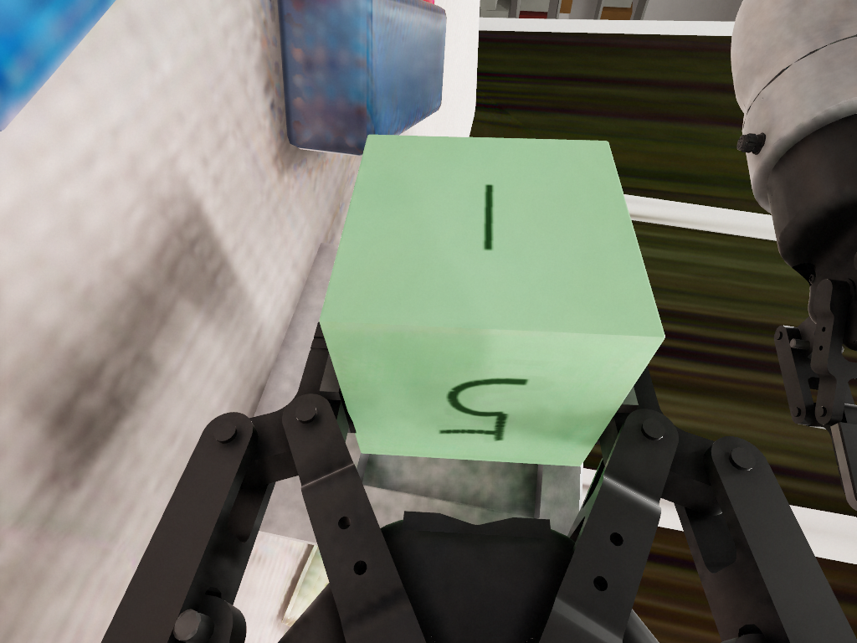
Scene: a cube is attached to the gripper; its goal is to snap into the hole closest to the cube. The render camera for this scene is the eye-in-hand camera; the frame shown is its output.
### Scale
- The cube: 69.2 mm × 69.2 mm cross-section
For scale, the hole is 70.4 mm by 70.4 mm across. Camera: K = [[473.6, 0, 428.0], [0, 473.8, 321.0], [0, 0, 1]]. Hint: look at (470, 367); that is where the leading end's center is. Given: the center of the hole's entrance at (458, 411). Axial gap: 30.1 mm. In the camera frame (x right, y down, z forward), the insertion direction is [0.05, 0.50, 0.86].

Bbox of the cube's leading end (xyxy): [360, 290, 581, 467]
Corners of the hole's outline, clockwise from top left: (394, 325), (551, 347), (539, 519), (352, 483)
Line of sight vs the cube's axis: 32°
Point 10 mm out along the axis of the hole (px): (458, 402)
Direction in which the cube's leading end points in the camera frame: [0.01, 0.61, 0.79]
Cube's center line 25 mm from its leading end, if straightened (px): (472, 333)
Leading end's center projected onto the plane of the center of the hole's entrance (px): (469, 397)
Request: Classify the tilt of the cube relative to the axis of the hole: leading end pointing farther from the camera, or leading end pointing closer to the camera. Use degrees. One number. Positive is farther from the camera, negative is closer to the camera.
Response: -8
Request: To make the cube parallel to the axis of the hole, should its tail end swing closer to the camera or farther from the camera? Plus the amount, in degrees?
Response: 8° closer
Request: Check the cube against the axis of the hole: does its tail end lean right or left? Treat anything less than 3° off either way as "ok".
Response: ok
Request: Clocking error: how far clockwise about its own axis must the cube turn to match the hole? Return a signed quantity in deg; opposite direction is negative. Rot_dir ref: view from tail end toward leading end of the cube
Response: 7
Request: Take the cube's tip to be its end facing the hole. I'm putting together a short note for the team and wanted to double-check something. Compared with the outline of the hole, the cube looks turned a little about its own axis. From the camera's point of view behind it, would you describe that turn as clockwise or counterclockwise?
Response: Counterclockwise
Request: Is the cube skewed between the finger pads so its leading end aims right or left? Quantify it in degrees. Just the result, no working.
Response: 0°
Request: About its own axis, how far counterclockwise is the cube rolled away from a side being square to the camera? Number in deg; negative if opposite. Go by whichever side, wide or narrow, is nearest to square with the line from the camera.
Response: 5
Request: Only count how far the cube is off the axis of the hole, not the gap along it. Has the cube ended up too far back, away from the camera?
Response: Yes
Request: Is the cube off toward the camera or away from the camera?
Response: away from the camera
